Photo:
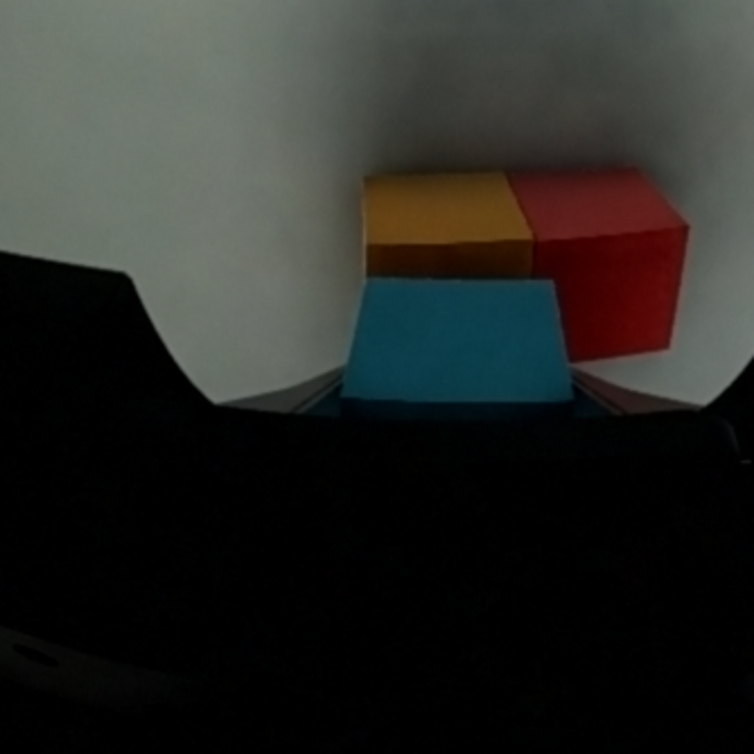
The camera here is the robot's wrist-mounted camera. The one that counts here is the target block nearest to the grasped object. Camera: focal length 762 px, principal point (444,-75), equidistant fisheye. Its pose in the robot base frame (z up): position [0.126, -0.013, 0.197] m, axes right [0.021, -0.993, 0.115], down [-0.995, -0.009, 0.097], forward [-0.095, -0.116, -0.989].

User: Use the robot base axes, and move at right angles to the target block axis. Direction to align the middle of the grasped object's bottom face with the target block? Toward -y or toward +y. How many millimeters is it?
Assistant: +y, 0.1 mm
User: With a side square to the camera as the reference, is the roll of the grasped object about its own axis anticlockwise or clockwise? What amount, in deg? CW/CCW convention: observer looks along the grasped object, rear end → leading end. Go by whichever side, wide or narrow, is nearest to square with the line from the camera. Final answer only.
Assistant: 0°
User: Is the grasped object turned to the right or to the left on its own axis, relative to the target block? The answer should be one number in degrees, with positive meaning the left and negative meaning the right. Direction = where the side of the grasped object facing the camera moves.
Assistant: 1
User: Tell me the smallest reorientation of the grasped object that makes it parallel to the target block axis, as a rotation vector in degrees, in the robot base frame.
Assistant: [8, 1, 0]
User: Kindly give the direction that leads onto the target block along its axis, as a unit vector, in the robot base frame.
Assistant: [0.00, 0.00, -1.00]
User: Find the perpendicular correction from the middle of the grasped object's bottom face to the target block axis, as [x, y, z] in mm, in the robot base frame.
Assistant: [-0.2, 0.1, 0.0]
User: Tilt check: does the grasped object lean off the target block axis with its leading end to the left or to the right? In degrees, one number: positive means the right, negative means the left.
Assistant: 8
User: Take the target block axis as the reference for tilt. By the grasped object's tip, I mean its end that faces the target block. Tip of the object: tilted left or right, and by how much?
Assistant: Right by 8°
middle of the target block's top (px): (449,311)
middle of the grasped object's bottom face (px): (458,350)
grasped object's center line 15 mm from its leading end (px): (457,392)
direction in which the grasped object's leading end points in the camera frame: [0.03, -0.12, 0.99]
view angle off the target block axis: 35°
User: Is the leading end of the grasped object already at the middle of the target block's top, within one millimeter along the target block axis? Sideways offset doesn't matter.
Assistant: no
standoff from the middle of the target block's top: 16.6 mm
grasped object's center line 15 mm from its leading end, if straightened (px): (467,391)
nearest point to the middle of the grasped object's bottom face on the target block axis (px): (457,351)
